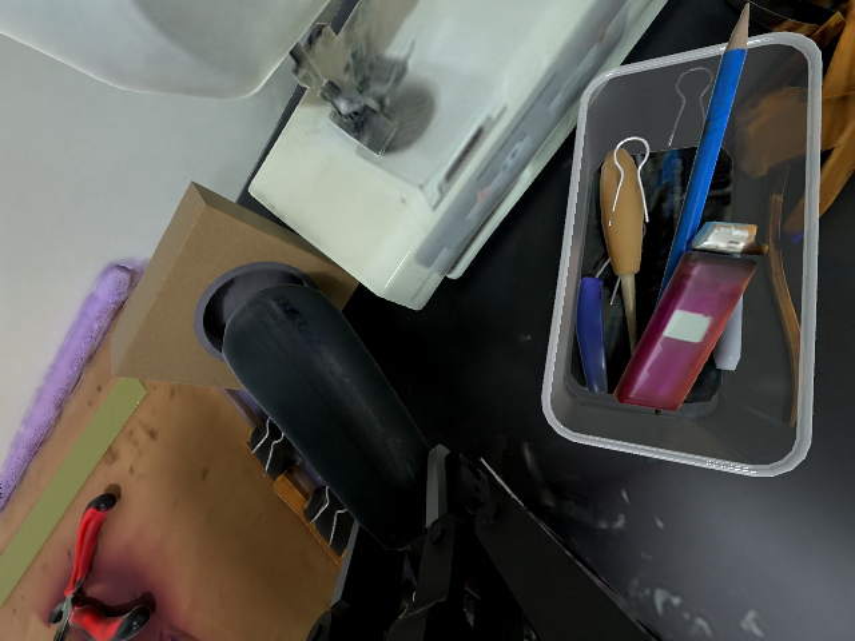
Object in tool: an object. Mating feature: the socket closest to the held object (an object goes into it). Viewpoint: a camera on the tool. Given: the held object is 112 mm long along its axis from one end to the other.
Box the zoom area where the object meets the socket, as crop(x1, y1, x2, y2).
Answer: crop(60, 160, 540, 640)
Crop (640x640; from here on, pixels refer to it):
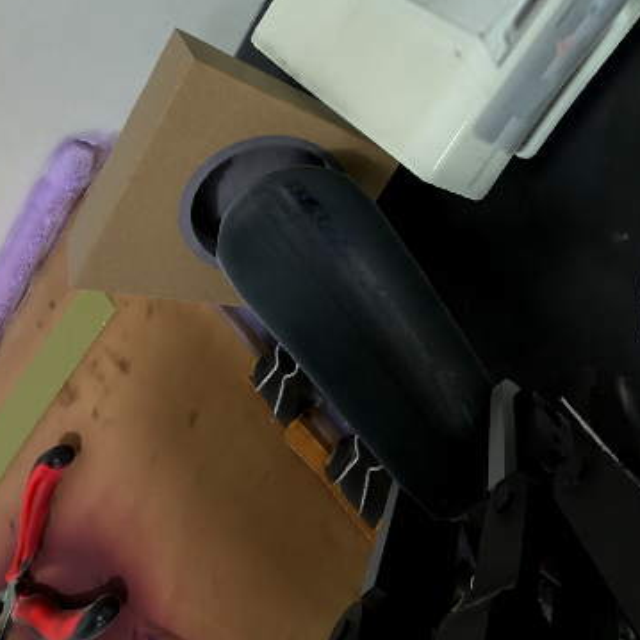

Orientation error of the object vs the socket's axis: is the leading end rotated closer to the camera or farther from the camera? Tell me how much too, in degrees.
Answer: 22 degrees closer

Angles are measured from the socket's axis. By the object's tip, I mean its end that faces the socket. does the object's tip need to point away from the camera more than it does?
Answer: yes

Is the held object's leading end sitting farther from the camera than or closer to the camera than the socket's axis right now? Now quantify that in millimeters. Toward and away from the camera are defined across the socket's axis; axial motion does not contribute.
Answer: 8.1 mm closer
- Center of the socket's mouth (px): (272, 209)
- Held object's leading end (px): (279, 206)
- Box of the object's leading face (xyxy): [217, 161, 331, 247]
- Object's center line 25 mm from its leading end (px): (318, 258)
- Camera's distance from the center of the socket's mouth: 19.3 cm
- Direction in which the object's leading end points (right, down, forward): [-0.65, -0.70, 0.29]
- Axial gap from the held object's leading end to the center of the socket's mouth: 11.4 mm
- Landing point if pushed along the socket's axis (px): (269, 190)
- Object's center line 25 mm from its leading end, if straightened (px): (302, 246)
